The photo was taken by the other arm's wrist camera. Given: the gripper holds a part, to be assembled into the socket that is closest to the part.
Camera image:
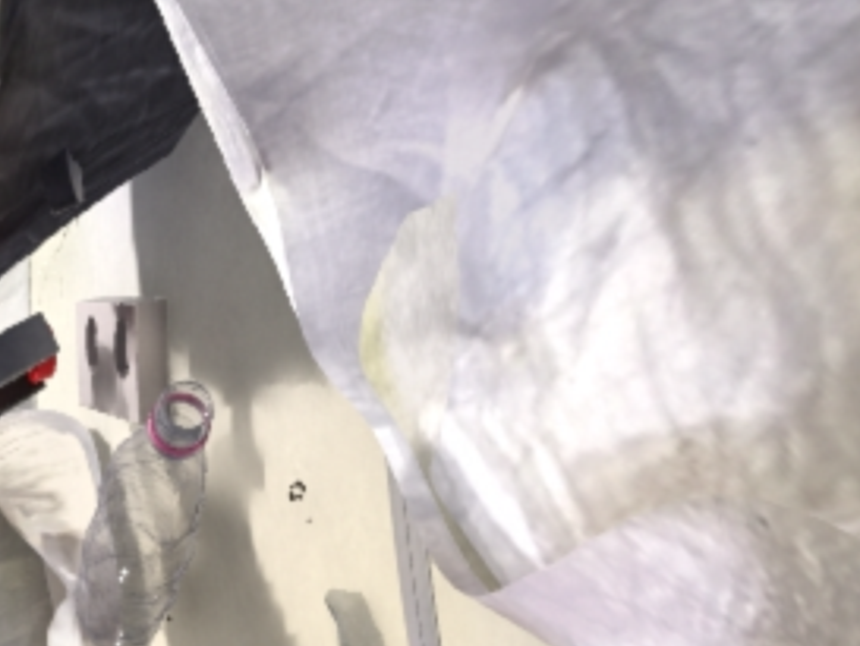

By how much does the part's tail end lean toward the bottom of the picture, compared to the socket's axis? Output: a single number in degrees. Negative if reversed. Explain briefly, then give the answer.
Leading end at (49, 349)
10 mm back along its center line: (33, 354)
If it were straight, that would be at (33, 353)
The difference has a component of 0.9 px toward the bottom of the picture
At about 1.89 px/mm, that's 0.9 / 1.89 = 0.5 mm
Its tail end leans asin(0.5 / 10) = 3° that way, so its leading end points toward the top of the picture
Answer: +3
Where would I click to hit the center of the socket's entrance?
(92, 344)
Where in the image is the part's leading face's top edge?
(46, 321)
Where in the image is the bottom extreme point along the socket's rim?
(93, 373)
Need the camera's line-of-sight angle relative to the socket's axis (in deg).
75°
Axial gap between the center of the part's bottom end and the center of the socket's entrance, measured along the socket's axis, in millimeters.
26.4 mm
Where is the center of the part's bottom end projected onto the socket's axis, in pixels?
(49, 353)
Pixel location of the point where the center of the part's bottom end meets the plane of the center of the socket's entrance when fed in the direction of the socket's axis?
(91, 341)
